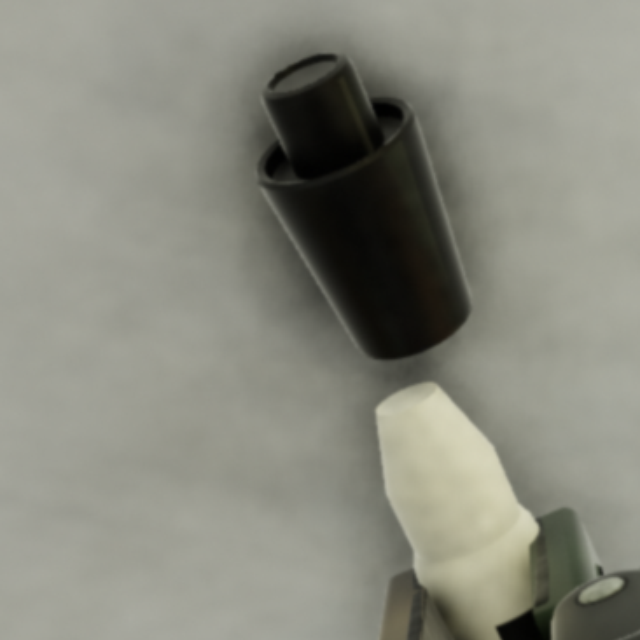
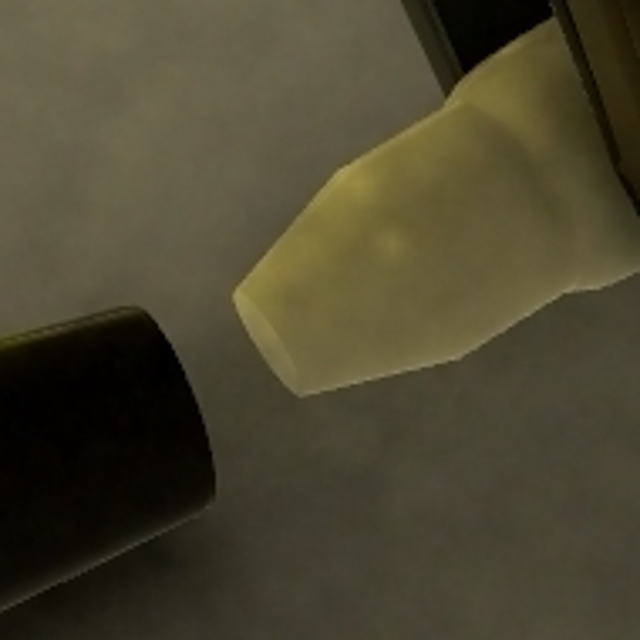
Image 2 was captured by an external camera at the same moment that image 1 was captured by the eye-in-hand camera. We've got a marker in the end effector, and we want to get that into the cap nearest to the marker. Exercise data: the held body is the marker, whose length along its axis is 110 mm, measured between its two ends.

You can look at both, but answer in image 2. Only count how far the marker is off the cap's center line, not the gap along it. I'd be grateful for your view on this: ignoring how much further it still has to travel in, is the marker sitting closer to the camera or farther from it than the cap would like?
closer

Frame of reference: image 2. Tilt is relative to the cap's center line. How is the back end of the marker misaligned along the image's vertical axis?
Tilted up

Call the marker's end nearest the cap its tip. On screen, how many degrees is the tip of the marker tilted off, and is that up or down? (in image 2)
11°, down

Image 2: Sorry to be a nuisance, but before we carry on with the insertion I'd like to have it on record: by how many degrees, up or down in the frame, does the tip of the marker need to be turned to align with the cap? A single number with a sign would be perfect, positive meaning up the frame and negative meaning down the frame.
+11°

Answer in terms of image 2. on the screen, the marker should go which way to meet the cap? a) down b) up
a

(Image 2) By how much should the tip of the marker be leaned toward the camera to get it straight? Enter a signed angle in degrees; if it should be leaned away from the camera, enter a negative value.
8°
